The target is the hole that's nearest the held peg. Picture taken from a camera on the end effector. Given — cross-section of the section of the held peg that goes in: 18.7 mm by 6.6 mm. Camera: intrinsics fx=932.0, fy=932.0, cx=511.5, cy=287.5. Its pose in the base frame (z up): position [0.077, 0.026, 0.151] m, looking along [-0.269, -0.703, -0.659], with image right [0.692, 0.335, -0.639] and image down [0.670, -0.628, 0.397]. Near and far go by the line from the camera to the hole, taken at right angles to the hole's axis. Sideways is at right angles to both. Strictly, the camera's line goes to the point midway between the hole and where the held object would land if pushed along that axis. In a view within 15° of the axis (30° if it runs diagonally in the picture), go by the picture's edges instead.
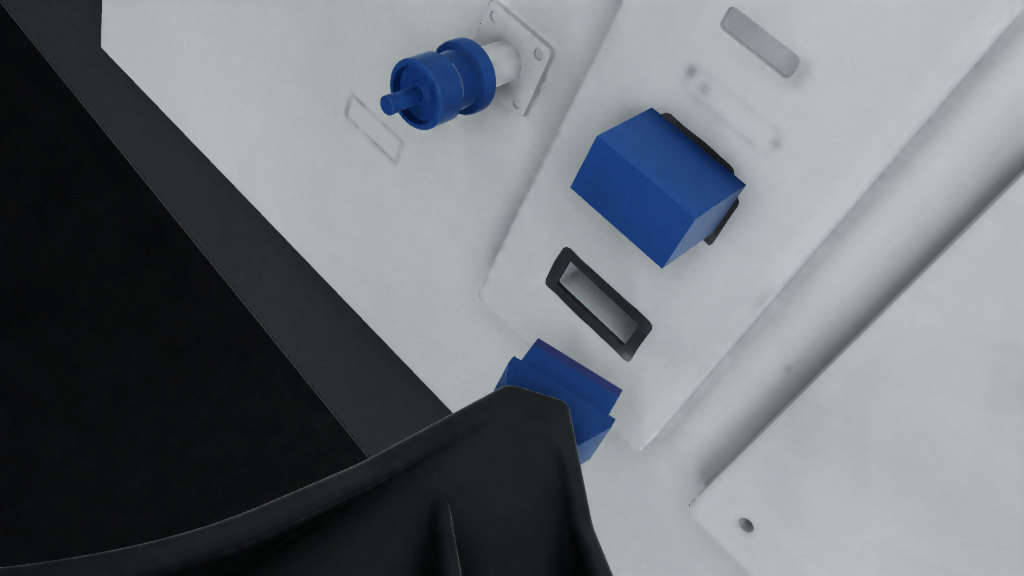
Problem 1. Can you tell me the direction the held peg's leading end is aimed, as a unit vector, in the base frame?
[-0.24, -0.13, -0.96]
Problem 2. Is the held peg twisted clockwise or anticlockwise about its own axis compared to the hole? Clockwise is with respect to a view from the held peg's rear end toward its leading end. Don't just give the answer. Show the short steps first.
Across its leading end, its midline runs from (531, 349) to (615, 401)
Matched to the hole, that would run from (532, 347) to (614, 403)
So it's rolled about 4° anticlockwise
=> anticlockwise
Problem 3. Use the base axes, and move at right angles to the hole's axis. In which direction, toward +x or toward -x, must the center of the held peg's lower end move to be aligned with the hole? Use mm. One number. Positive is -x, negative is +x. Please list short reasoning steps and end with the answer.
Move toward the bottom of the picture ≈ -8.6 mm, along [0.97, -0.24, 0.00]
Move away from the viewer ≈ 0.2 mm, along [-0.24, -0.97, 0.00]
x: -8.6 × 0.97 + 0.2 × -0.24 = -8.4 mm
=> 8.4
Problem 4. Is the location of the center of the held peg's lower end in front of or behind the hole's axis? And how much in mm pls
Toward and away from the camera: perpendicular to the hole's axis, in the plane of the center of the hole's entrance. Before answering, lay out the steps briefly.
Leading end at (573, 375), hole at (596, 303)
Gap along the axis ≈ 16.6 mm
Pushed straight in, it lands at (622, 337)
Its miss has a component of 0.6 px toward the viewer
Scale that way ≈ 3.5 px/mm
Offset = 0.6 / 3.5 = 0.2 mm
=> in front, 0.2 mm
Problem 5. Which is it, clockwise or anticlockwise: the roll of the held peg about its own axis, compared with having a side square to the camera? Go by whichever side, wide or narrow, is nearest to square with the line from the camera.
anticlockwise
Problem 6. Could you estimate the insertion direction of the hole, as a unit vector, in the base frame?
[0.00, 0.00, -1.00]
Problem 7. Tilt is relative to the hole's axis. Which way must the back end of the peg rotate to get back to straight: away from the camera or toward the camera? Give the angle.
Away from the camera, 11°
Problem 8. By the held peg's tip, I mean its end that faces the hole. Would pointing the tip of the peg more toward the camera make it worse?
No
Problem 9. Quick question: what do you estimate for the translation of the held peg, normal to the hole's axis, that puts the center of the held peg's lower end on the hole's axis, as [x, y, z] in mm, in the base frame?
[-8.4, 1.9, 0.0]
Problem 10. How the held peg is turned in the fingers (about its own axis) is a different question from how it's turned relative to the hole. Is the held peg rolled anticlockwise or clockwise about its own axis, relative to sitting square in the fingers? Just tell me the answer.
anticlockwise
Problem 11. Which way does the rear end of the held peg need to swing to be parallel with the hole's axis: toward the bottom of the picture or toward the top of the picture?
up
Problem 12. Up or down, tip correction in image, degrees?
Down 12°
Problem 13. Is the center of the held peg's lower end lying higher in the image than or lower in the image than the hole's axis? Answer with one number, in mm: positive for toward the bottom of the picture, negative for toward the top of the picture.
8.6
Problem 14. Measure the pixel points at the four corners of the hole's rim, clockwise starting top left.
(569, 259), (639, 325), (623, 347), (555, 283)
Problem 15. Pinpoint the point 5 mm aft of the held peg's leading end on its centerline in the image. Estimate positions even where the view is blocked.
(563, 389)
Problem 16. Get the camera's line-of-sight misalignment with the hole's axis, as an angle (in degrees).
45°
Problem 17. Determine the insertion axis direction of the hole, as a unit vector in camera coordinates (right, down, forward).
[0.64, -0.40, 0.66]
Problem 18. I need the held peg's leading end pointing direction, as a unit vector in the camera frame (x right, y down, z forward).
[0.41, -0.46, 0.79]
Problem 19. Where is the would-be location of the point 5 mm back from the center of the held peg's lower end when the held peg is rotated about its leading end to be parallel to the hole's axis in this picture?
(557, 387)
